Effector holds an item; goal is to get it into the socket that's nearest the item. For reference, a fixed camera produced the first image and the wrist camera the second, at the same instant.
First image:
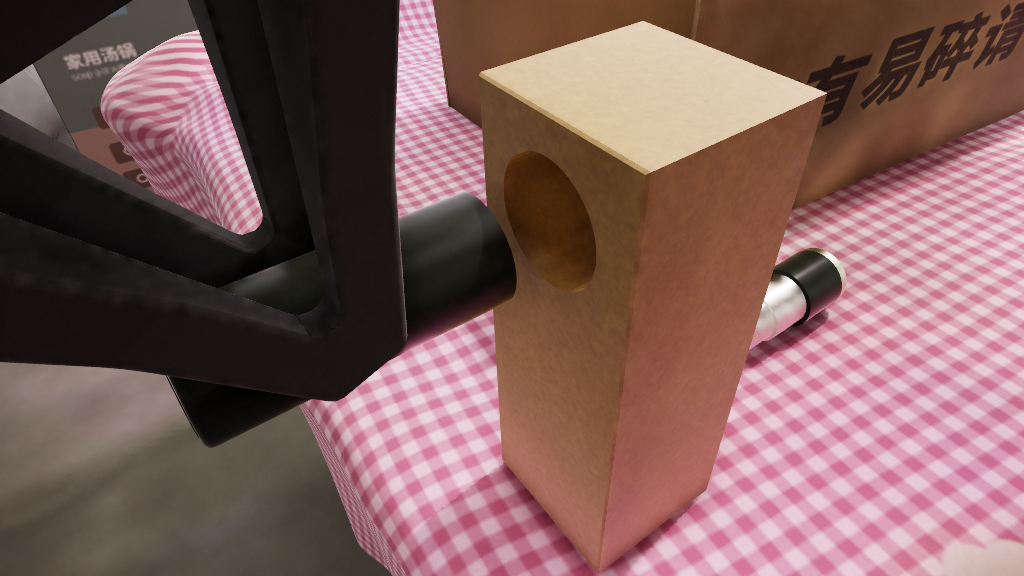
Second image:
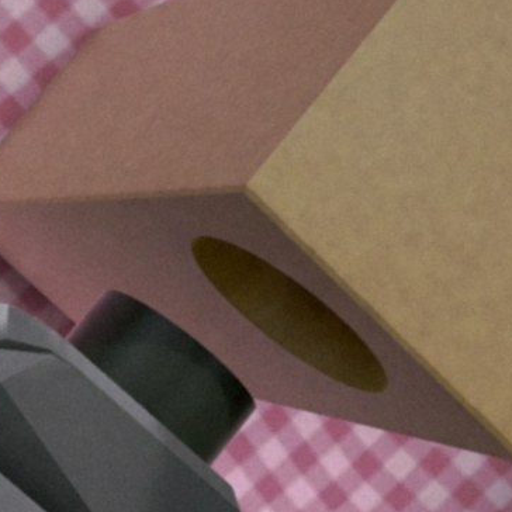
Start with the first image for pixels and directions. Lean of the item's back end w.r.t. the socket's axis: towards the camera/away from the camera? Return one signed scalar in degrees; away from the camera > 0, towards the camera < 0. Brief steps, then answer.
If it were straight, the item would be seen about 66° from end-on
It's seen about 65° from end-on
Its back end leans 66 - 65 = 1° towards the camera, so its leading end points away from the camera
=> -1

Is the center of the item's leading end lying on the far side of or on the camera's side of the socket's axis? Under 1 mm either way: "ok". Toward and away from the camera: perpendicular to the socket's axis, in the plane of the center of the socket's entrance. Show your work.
The first image: leading end at (481, 248), socket at (546, 223)
The second image: leading end at (178, 351), socket at (286, 315)
Let g be the gap along the axis, d the offset away from the first image's camera, and s the offset downward in the first image
s ≈ -0.7 mm
In the first image it looks 12.4 mm out along the axis: 0.87 g + 0.5 d = 12.4
In the second image it looks -6.8 mm across the axis (right is positive): -0.94 d + 0.34 s = -6.8
Solving: g = 10.2 mm, d = 7.0 mm
=> far side

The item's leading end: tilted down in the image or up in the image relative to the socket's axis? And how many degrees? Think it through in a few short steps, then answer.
Leading end at (481, 248)
50 mm back along its center line: (197, 374)
If it were straight, that would be at (198, 375)
The difference has a component of 1.3 px up in the image
At about 6.85 px/mm, that's 1.3 / 6.85 = 0.2 mm
Its back end leans asin(0.2 / 50) = 0° that way
=> 0°
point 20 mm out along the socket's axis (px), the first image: (449, 267)
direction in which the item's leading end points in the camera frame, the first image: [0.81, -0.39, 0.43]
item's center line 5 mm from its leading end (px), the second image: (150, 386)
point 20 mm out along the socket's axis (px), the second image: (173, 456)
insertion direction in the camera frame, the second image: [0.63, -0.77, 0.09]
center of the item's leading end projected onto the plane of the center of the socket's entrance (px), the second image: (235, 280)
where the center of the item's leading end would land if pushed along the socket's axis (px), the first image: (527, 227)

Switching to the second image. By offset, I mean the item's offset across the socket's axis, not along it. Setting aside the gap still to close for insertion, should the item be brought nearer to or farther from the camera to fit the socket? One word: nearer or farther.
nearer

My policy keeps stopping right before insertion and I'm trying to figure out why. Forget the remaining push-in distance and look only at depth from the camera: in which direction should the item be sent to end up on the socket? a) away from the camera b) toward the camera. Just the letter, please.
b
